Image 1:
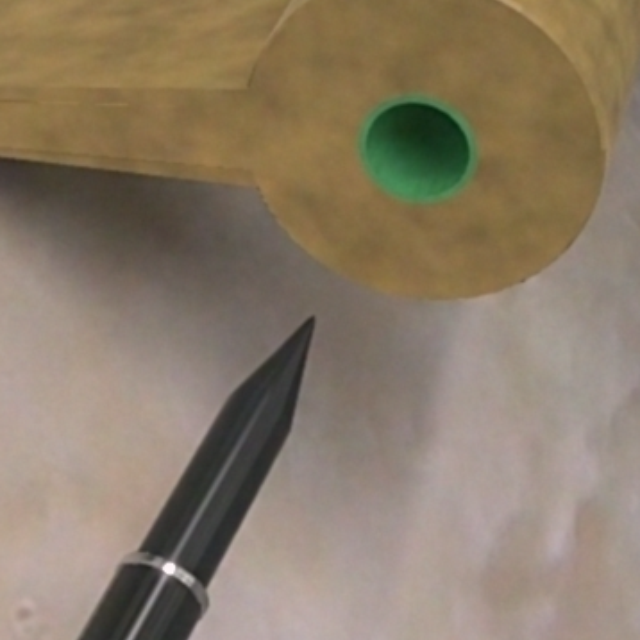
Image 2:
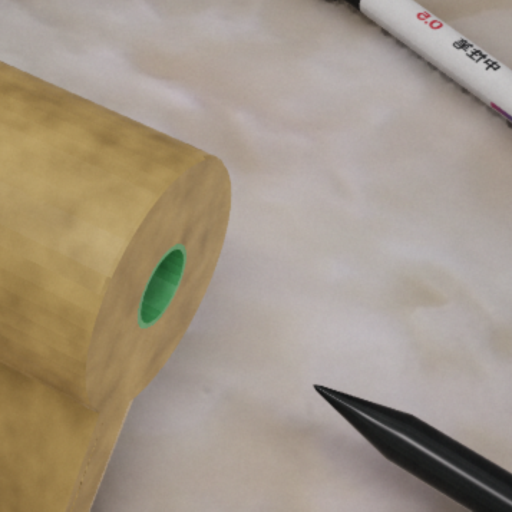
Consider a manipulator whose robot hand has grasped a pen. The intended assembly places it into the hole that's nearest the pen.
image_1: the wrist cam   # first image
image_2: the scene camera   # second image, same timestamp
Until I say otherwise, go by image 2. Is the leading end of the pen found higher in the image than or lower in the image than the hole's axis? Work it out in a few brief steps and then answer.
Leading end at [313, 385], hole at [162, 286]
Gap along the axis ≈ 28.1 mm
Pushed straight in, it lands at [165, 312]
Its miss has a component of 22.3 px down in the image
Scale that way ≈ 6.04 px/mm
Offset = 22.3 / 6.04 = 3.7 mm
Final answer: Lower
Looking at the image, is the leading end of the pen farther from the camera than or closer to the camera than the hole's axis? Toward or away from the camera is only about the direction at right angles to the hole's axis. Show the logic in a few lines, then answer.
Image 2: leading end at [313, 385], hole at [162, 286]
Image 1: leading end at [314, 315], hole at [417, 150]
Let g be the gap along the axis, d the offset away from image 2's camera, and s the offset downward in image 2
s ≈ 3.7 mm
In image 2 it looks 28.9 mm out along the axis: 0.94 g + 0.33 d = 28.9
In image 1 it looks 21.8 mm out along the axis: 0.55 g + 0.83 d + 0.08 s = 21.8
Solving: g = 28.2 mm, d = 7.2 mm
Final answer: Farther
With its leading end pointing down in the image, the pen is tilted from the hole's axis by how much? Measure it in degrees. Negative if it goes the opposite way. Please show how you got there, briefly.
Leading end at [313, 385]
30 mm back along its center line: [475, 483]
If it were straight, that would be at [484, 469]
The difference has a component of 17.2 px down in the image
At about 6.38 px/mm, that's 17.2 / 6.38 = 2.7 mm
Its tail end leans asin(2.7 / 30) = 5° that way, so its leading end points up in the image
Final answer: -5
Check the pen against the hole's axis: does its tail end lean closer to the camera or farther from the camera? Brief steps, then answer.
If it were straight, the pen would be seen about 78° from end-on
It's seen about 92° from end-on
Its tail end leans 92 - 78 = 14° farther from the camera, so its leading end points closer to the camera
Final answer: Farther
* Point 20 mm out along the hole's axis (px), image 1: [376, 238]
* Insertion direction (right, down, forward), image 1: [0.34, -0.68, 0.64]
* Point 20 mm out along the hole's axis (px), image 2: [269, 338]
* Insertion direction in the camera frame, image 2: [-0.86, -0.38, 0.34]
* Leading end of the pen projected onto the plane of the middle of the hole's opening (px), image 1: [374, 188]
